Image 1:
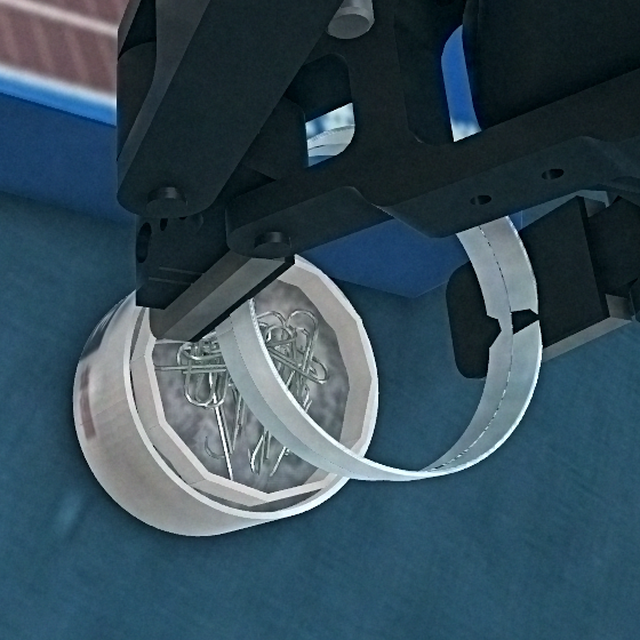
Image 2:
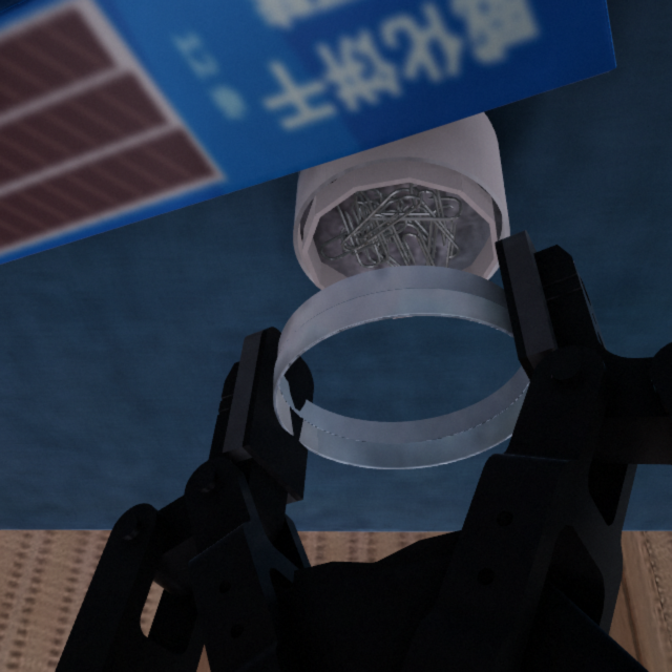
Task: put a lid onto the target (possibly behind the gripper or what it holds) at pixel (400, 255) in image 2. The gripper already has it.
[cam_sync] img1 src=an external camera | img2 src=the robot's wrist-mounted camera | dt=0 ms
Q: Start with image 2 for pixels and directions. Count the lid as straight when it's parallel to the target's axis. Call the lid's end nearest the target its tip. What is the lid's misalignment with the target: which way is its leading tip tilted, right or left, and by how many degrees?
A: Left, 4 degrees
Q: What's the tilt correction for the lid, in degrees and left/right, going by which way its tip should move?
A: 4° right
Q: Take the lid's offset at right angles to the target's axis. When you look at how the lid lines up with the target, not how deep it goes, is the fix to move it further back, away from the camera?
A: Yes
